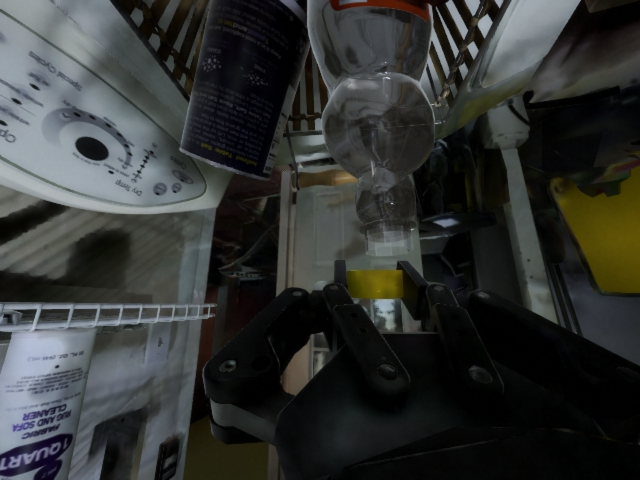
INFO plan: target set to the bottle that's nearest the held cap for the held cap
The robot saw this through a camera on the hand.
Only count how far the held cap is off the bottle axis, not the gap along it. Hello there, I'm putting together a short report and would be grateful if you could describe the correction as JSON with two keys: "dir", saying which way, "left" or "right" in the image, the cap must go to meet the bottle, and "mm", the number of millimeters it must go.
{"dir": "right", "mm": 10}
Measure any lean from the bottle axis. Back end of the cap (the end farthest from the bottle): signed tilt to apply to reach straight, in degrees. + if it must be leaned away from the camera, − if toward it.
-6°
